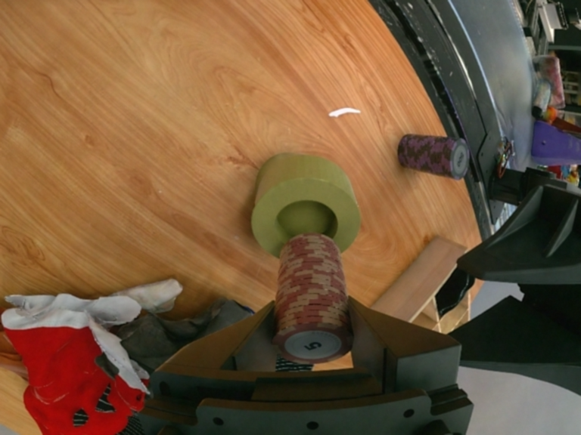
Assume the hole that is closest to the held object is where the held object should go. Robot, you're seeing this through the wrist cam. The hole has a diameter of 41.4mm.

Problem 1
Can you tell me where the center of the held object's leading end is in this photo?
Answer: [310, 257]

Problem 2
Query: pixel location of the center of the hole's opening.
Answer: [306, 227]

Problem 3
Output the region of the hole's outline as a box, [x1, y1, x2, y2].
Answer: [274, 200, 338, 250]

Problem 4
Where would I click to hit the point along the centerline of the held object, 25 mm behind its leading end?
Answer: [311, 284]

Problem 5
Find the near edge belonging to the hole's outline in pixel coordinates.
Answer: [305, 199]

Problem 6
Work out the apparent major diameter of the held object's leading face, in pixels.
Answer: 60 px

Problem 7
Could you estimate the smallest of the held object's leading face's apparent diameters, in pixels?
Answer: 46 px

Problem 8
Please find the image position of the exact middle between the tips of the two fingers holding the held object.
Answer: [313, 308]

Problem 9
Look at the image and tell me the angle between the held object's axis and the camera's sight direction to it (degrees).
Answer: 40°

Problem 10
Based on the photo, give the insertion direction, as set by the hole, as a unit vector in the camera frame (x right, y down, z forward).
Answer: [0.03, -0.60, 0.80]

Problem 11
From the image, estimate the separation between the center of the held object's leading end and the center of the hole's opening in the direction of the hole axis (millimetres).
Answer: 10.9 mm

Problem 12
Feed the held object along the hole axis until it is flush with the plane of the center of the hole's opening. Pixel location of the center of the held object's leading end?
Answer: [310, 246]

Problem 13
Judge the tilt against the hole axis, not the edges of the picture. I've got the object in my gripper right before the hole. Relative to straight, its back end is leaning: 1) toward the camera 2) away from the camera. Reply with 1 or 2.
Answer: 1

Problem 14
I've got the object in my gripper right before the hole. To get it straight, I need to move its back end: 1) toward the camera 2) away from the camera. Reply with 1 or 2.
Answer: 2

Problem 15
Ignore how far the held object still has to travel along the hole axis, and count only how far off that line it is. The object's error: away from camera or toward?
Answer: Away from the camera.

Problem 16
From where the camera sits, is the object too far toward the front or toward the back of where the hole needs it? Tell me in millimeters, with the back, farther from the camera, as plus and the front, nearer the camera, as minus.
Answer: +16.8 mm
